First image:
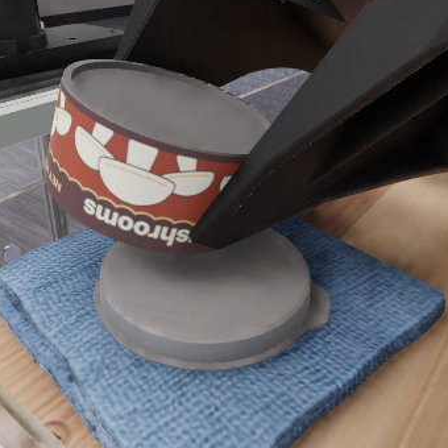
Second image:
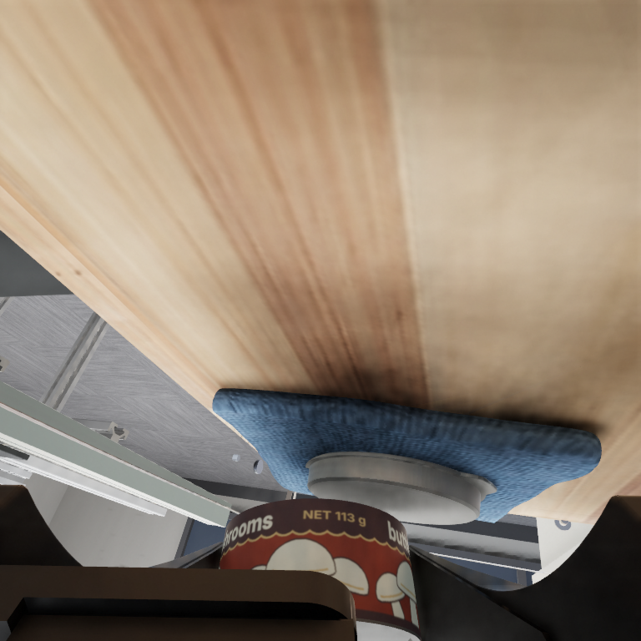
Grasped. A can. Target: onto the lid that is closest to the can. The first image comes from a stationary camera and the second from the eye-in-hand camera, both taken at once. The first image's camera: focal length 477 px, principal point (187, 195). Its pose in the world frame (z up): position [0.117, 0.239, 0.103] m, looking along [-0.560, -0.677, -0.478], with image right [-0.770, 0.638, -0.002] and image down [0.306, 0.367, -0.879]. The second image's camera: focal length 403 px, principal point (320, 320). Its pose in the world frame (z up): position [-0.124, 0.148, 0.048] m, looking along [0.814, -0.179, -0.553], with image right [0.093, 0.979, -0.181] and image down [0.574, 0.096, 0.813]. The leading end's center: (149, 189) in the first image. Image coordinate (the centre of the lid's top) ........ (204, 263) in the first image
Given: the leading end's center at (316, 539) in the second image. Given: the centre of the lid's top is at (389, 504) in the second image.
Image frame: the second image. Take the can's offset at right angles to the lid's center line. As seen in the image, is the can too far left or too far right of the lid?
Too far left
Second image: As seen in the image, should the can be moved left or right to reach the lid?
Right
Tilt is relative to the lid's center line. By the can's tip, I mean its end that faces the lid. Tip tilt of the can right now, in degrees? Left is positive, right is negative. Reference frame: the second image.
+10°
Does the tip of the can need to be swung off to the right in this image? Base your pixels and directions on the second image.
Yes.
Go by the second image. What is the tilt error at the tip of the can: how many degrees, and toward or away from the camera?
14° away from the camera
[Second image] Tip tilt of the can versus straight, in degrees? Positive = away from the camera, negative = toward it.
+14°
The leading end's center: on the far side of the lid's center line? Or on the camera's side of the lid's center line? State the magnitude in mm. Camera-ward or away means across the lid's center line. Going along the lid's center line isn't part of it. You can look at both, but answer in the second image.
far side, 2.7 mm
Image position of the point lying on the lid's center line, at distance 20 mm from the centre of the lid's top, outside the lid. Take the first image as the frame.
(205, 205)
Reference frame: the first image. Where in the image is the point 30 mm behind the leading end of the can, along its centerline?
(176, 101)
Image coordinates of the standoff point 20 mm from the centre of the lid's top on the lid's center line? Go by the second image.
(384, 567)
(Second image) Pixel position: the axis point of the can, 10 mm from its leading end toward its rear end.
(315, 570)
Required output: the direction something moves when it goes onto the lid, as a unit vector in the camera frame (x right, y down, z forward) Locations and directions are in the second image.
[0.18, -0.81, 0.55]
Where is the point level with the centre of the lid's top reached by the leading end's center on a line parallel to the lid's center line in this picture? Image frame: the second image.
(323, 494)
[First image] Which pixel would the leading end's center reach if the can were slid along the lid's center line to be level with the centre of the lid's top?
(151, 230)
